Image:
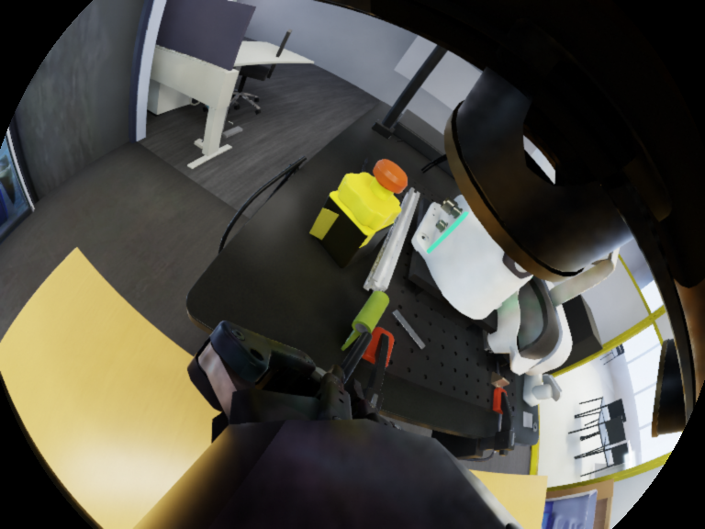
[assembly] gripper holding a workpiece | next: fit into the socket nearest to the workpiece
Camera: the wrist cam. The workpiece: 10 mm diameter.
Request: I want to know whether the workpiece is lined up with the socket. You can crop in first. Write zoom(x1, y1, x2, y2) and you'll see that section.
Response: zoom(320, 300, 420, 400)
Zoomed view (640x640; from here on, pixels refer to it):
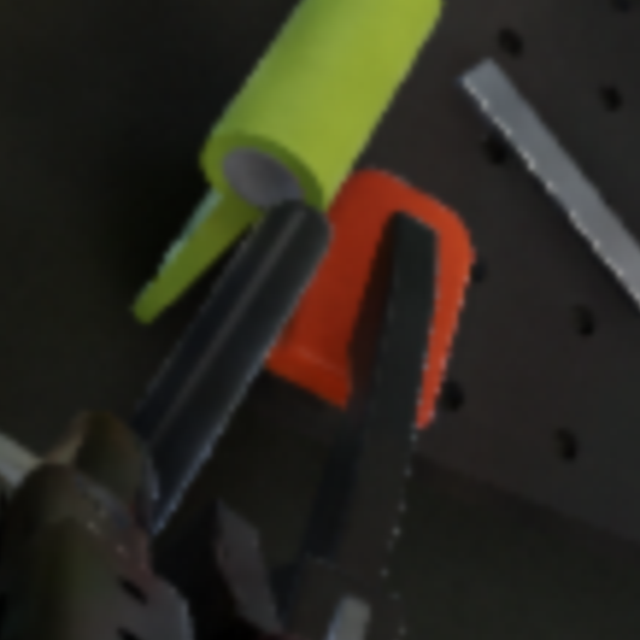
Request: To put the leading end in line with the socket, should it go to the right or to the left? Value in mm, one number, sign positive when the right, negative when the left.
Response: -7
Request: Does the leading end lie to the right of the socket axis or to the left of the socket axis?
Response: right
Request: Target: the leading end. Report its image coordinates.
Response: (305, 216)
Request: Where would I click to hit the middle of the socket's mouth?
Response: (262, 181)
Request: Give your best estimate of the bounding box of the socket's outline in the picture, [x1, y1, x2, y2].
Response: [226, 151, 298, 209]
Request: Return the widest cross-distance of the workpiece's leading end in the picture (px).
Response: 68 px
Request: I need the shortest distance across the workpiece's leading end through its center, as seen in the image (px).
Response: 41 px
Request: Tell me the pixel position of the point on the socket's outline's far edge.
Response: (250, 200)
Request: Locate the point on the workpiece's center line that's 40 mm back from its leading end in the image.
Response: (163, 442)
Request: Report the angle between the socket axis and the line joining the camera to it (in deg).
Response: 54 degrees
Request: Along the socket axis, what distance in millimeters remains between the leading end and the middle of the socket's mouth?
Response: 3 mm
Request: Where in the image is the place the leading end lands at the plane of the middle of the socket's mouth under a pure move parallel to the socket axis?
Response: (313, 202)
